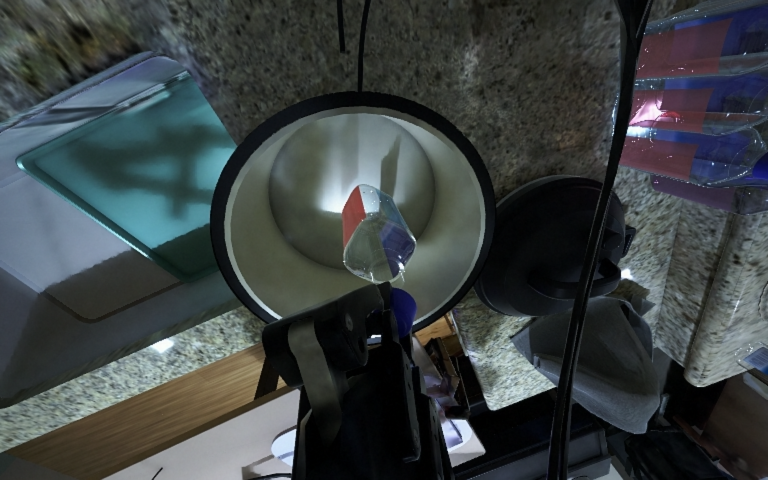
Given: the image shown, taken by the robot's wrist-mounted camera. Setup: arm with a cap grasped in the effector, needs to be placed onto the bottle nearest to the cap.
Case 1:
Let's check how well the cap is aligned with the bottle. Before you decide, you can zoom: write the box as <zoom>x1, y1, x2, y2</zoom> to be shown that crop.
<zoom>340, 270, 440, 370</zoom>
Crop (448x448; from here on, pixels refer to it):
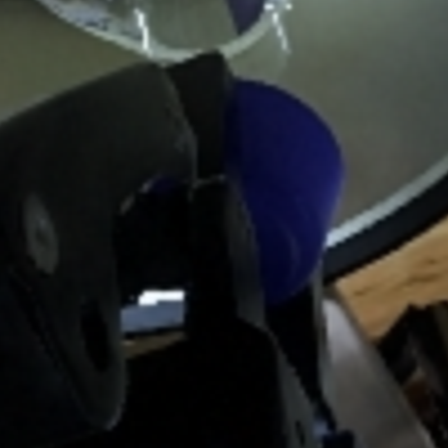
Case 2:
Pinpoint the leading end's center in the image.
(247, 155)
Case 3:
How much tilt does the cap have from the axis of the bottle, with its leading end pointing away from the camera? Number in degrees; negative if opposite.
6.3
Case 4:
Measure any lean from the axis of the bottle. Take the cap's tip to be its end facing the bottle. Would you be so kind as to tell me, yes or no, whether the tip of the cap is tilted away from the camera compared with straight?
Yes
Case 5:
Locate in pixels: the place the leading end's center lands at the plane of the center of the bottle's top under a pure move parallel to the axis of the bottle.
(220, 58)
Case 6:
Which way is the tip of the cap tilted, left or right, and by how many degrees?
Right, 23.6 degrees
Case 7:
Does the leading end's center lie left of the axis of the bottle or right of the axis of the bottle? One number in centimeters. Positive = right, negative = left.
0.01
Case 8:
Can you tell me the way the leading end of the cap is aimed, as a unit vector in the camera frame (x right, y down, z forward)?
[0.27, -0.45, 0.85]
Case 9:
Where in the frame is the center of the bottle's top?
(219, 58)
